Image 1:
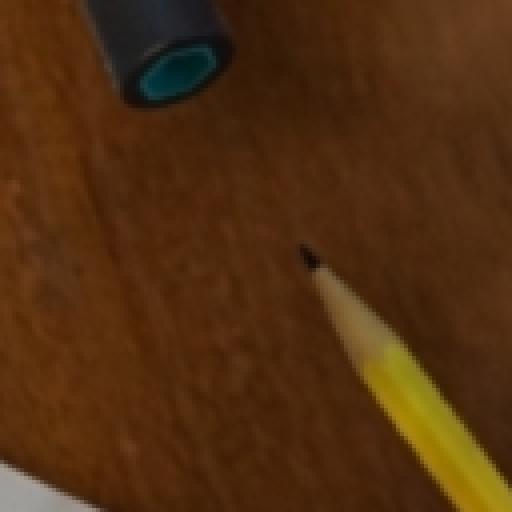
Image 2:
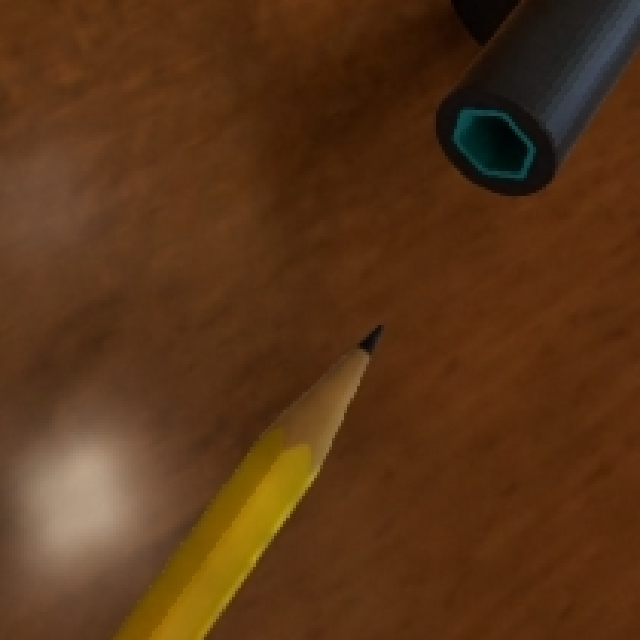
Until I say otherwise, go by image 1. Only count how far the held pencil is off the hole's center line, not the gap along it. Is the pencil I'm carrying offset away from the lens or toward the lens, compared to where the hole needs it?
It's offset away from the lens.
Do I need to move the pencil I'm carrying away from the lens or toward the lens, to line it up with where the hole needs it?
I need to move it toward the lens.
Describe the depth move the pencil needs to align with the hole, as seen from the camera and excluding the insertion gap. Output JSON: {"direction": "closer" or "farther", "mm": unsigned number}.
{"direction": "closer", "mm": 1.4}
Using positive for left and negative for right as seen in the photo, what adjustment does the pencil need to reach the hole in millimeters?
+4.9 mm
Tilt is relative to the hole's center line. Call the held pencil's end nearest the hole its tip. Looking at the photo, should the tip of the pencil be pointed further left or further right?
It should be pointed further right.
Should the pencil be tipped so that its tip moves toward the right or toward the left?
Its tip should move toward the right.
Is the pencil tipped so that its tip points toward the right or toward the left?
Its tip points toward the left.
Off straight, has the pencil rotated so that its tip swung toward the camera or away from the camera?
Toward the camera
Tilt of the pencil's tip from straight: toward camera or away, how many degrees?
Toward, 6°
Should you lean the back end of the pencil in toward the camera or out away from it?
toward
